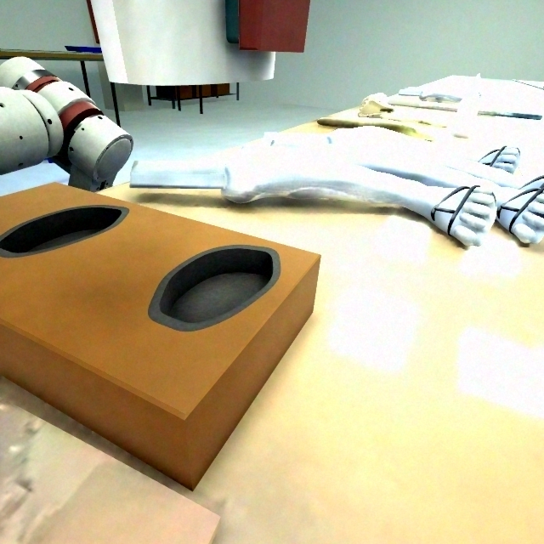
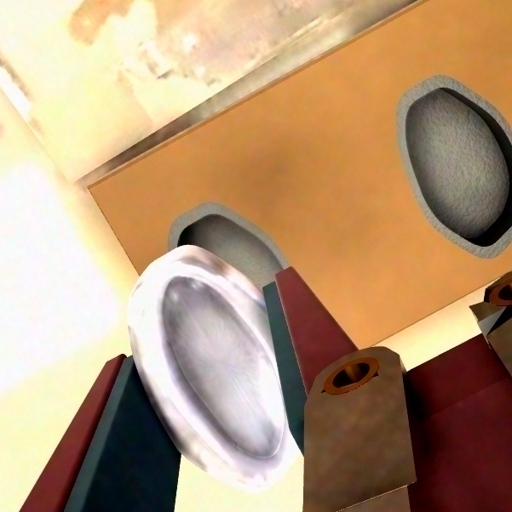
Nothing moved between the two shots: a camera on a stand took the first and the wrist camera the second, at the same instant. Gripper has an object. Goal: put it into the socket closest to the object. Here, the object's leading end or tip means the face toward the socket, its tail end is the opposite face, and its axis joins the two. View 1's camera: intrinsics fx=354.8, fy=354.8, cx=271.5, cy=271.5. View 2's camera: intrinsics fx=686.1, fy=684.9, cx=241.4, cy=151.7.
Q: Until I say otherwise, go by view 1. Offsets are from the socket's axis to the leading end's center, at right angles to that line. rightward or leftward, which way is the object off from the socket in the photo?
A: leftward

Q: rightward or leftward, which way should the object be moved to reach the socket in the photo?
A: rightward

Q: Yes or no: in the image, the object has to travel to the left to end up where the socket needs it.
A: No

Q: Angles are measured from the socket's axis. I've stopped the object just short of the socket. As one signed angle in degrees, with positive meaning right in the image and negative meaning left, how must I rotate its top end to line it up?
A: 2°

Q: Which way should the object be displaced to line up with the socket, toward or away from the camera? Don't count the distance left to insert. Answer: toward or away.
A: away

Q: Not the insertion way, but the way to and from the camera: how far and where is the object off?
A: 6.1 mm too close to the camera

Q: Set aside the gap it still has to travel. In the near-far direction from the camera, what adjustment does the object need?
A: Move it farther from the camera.
